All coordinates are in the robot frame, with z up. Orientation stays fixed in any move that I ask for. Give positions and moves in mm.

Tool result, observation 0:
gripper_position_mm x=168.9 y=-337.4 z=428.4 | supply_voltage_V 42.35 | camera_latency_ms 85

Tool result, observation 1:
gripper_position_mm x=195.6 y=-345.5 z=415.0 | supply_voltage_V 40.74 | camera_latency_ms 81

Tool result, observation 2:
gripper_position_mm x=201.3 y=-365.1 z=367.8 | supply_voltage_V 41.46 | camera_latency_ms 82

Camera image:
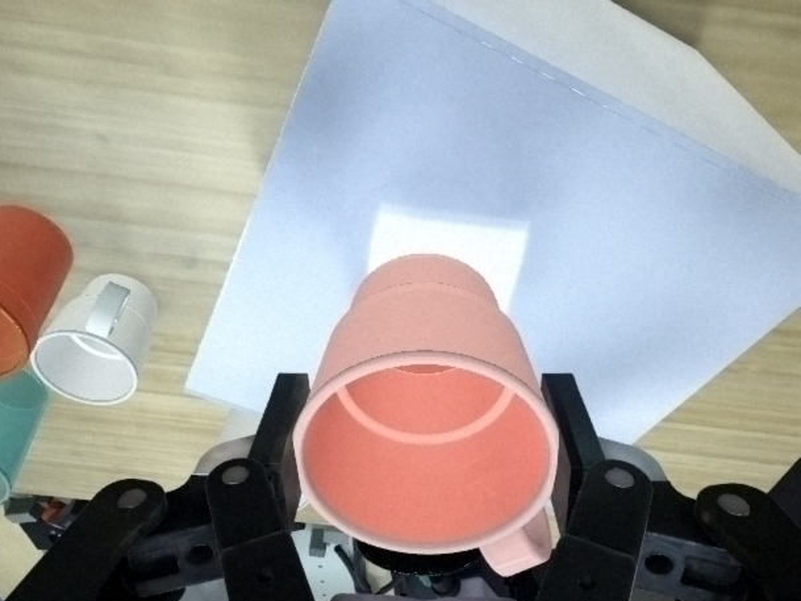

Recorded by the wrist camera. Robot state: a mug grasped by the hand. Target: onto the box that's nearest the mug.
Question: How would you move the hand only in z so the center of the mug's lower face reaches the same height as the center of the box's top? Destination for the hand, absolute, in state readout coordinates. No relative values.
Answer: x=201.3 y=-365.1 z=362.6
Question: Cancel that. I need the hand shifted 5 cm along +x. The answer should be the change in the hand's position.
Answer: x=50.0 y=0.0 z=0.0
